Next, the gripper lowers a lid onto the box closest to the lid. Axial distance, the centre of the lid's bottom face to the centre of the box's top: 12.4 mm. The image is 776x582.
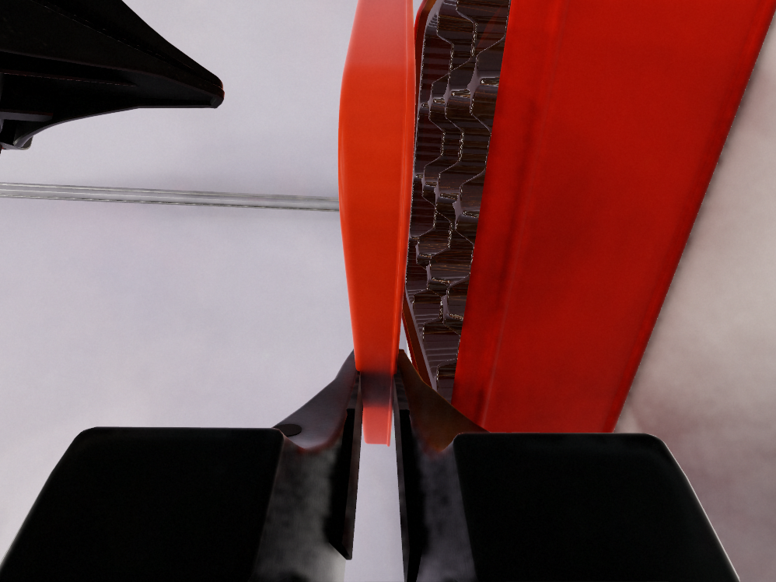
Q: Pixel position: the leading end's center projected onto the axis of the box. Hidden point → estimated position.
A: [398, 191]
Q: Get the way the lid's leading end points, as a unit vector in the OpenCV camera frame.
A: [1.00, 0.03, 0.00]
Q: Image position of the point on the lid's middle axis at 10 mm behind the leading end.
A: [377, 206]
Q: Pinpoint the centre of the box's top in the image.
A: [423, 192]
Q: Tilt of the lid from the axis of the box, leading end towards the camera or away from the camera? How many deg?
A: 5° towards
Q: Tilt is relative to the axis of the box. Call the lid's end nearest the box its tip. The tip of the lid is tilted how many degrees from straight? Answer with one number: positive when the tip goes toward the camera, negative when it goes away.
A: +5°
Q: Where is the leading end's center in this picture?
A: [397, 206]
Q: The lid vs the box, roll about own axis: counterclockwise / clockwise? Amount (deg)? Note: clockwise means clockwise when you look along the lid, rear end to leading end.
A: 30° clockwise
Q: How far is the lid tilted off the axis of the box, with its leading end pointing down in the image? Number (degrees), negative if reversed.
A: -1
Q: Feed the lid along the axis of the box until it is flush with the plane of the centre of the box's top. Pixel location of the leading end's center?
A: [422, 207]
